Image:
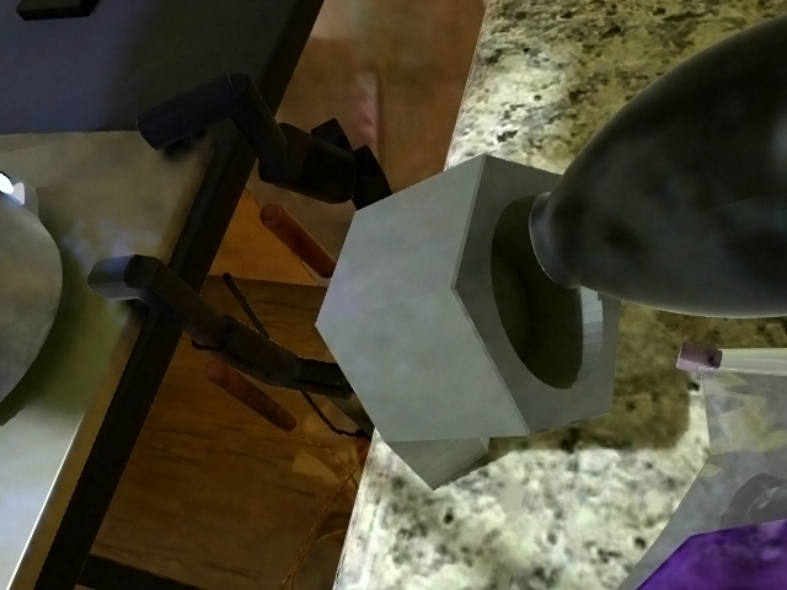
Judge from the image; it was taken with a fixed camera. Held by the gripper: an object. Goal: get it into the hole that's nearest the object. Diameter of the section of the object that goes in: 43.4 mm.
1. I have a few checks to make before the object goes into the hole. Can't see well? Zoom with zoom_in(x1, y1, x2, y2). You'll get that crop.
zoom_in(357, 20, 787, 450)
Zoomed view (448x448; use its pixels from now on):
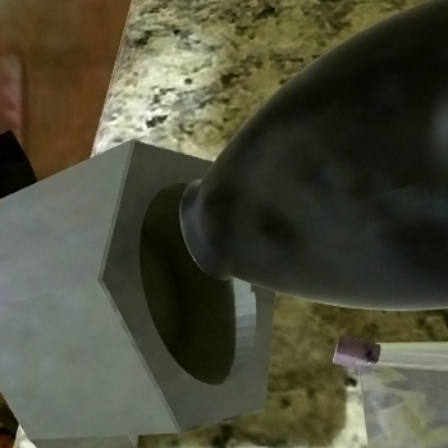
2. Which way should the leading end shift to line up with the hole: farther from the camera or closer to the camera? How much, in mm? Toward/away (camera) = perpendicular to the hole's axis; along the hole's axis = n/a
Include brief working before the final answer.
Leading end at (207, 231), hole at (203, 281)
Gap along the axis ≈ 2.8 mm
Pushed straight in, it lands at (197, 234)
Its miss has a component of 6.7 px farther from the camera
Scale that way ≈ 2.23 px/mm
Offset = 6.7 / 2.23 = 3.0 mm
Answer: 3.0 mm closer
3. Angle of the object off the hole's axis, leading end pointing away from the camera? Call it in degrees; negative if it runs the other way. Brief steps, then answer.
If it were straight, the object would be seen about 61° from end-on
It's seen about 61° from end-on
Its rear end leans 61 - 61 = 0°
Answer: 0
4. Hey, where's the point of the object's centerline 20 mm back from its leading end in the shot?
(288, 205)
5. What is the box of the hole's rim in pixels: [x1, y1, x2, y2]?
[139, 183, 256, 385]
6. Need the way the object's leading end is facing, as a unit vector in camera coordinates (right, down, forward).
[-0.68, 0.21, 0.71]
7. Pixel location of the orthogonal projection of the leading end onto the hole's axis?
(214, 279)
